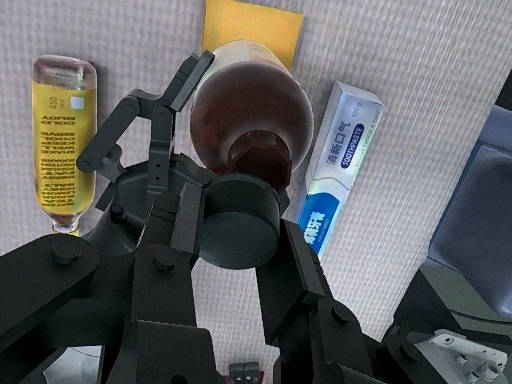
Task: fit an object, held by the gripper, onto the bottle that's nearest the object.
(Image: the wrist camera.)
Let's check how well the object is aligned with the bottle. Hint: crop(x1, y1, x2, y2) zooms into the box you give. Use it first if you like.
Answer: crop(160, 100, 340, 280)
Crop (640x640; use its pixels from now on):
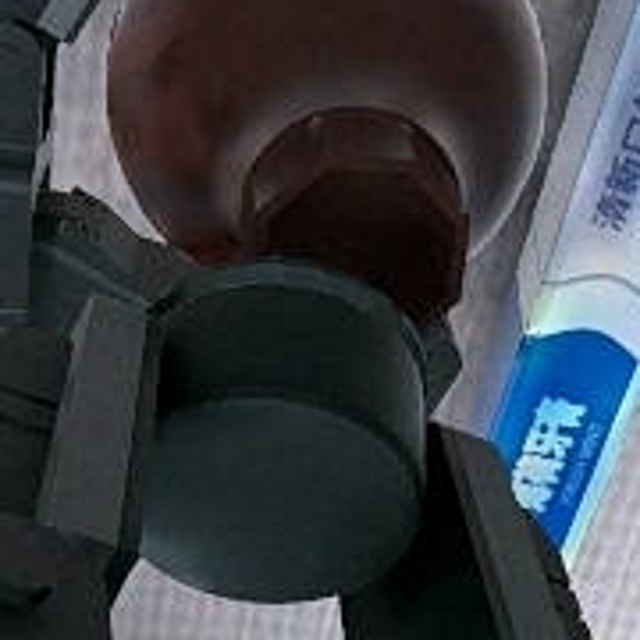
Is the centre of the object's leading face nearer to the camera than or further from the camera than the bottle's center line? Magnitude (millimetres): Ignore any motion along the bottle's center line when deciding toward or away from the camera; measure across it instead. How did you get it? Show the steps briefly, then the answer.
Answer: Leading end at (278, 375), bottle at (361, 257)
Gap along the axis ≈ 10.2 mm
Pushed straight on, it lands at (275, 327)
Its miss has a component of 57.3 px further from the camera
Scale that way ≈ 8.5 px/mm
Offset = 57.3 / 8.5 = 6.7 mm
So: 6.7 mm further
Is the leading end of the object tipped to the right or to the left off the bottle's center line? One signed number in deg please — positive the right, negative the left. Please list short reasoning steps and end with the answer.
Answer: Leading end at (278, 375)
10 mm back along its center line: (270, 448)
If it were straight, that would be at (282, 430)
The difference has a component of 14.8 px to the left
At about 10.77 px/mm, that's 14.8 / 10.77 = 1.4 mm
Its tail end leans asin(1.4 / 10) = 8° that way, so its leading end points to the right
So: +8
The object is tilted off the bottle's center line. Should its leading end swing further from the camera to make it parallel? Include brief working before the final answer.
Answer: If it were straight, the object would be seen about 30° from end-on
It's seen about 43° from end-on
Its tail end leans 43 - 30 = 13° further from the camera, so its leading end points nearer to the camera
So: Yes
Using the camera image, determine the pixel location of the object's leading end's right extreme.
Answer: (428, 369)
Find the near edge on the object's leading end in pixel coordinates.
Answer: (253, 257)
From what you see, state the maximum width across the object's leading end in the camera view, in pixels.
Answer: 299
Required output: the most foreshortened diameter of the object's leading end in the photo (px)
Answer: 218
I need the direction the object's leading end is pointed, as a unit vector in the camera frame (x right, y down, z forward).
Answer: [0.04, -0.65, 0.75]
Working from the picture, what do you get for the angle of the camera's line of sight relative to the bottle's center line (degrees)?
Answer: 26
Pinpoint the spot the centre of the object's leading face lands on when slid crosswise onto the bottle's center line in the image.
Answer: (370, 302)
